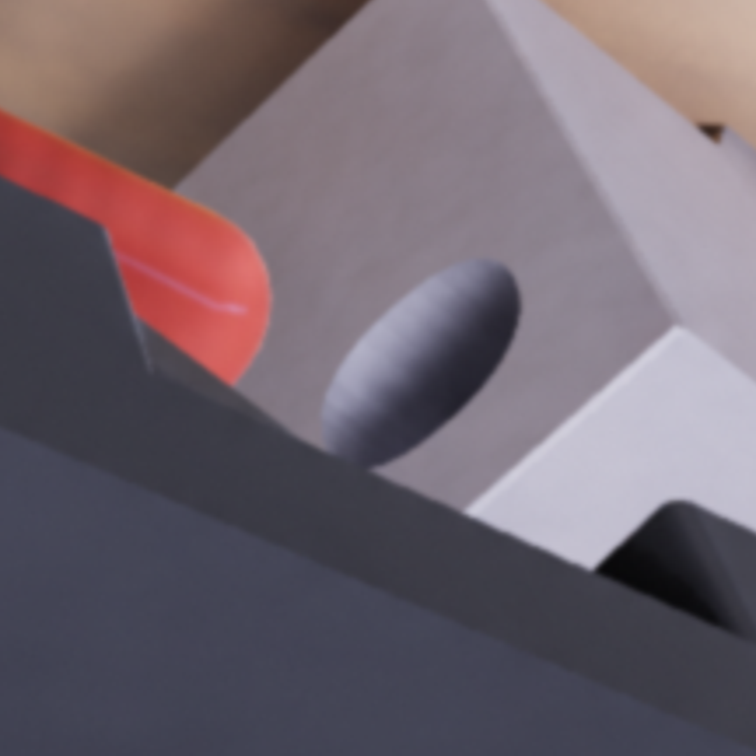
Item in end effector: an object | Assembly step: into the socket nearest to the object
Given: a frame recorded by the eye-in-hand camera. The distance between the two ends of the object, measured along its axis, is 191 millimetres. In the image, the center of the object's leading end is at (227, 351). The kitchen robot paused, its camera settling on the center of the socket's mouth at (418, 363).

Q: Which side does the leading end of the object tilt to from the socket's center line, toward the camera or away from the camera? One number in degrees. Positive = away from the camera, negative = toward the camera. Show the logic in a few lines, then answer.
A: Leading end at (227, 351)
10 mm back along its center line: (123, 301)
If it were straight, that would be at (129, 282)
The difference has a component of 4.6 px toward the camera
At about 7.4 px/mm, that's 4.6 / 7.4 = 0.6 mm
Its rear end leans asin(0.6 / 10) = 3° that way, so its leading end points away from the camera
Final answer: +3
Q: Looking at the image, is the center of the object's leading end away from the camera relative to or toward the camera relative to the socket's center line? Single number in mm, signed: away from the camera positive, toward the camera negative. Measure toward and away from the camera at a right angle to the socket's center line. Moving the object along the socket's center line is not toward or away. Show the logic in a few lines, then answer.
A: Leading end at (227, 351), socket at (418, 363)
Gap along the axis ≈ 17.4 mm
Pushed straight in, it lands at (389, 467)
Its miss has a component of 35.7 px toward the camera
Scale that way ≈ 8.22 px/mm
Offset = 35.7 / 8.22 = 4.3 mm
Final answer: -4.3
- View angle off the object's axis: 54°
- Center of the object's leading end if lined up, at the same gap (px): (260, 247)
